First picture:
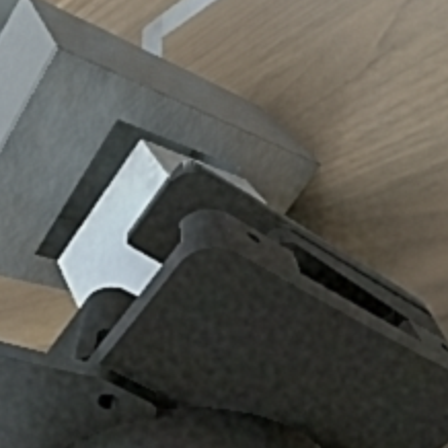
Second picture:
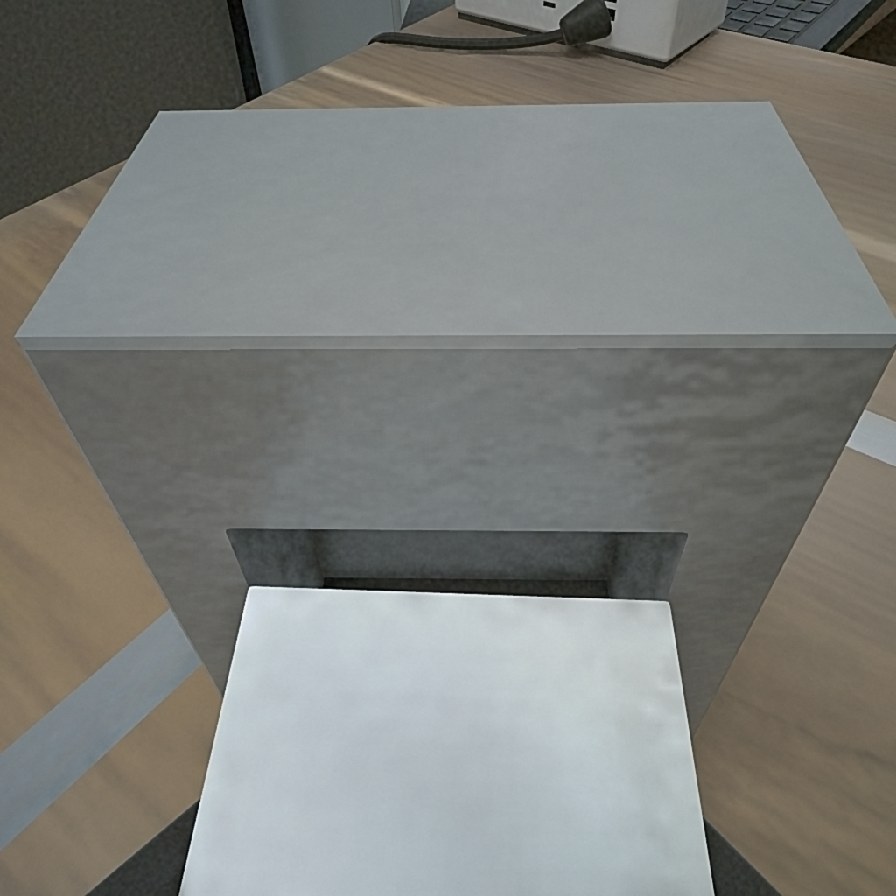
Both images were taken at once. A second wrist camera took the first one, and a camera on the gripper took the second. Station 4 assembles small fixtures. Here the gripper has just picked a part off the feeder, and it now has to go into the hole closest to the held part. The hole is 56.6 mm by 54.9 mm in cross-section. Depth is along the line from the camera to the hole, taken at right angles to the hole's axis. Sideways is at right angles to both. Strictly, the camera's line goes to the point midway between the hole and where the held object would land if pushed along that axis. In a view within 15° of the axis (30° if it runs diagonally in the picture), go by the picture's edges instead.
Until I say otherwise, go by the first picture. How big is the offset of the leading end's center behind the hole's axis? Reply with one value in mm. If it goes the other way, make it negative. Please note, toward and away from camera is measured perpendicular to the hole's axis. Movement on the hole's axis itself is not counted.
4.7

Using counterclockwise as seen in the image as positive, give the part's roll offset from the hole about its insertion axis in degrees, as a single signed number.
-2

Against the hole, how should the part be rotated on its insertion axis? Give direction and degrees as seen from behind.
Anticlockwise 2°

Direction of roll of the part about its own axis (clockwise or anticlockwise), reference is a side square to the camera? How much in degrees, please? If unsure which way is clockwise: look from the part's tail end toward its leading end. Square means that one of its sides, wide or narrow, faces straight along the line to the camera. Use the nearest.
anticlockwise, 30°

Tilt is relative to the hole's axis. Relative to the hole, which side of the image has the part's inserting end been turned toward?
Left

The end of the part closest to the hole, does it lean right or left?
It leans left.

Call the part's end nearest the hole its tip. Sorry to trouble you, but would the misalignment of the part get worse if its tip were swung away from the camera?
No

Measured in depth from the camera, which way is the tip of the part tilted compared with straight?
Toward the camera

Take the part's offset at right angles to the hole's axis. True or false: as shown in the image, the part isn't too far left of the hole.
True

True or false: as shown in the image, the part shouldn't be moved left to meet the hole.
False
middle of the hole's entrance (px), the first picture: (140, 211)
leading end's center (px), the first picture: (153, 218)
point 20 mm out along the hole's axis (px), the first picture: (162, 247)
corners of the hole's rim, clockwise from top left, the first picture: (117, 118), (240, 167), (158, 282), (34, 254)
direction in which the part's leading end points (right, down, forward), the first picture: [-0.43, -0.49, 0.76]
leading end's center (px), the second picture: (456, 669)
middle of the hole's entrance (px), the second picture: (458, 640)
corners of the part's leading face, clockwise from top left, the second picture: (248, 581), (670, 596), (605, 733), (307, 721)
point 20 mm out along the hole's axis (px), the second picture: (454, 779)
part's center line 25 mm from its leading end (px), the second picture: (449, 853)
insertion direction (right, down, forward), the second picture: [0.03, -0.74, 0.67]
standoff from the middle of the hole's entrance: 2.0 mm
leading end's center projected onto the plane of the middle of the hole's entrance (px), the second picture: (456, 657)
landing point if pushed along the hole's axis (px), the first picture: (151, 215)

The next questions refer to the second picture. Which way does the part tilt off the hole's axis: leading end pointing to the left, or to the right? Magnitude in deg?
right, 1°
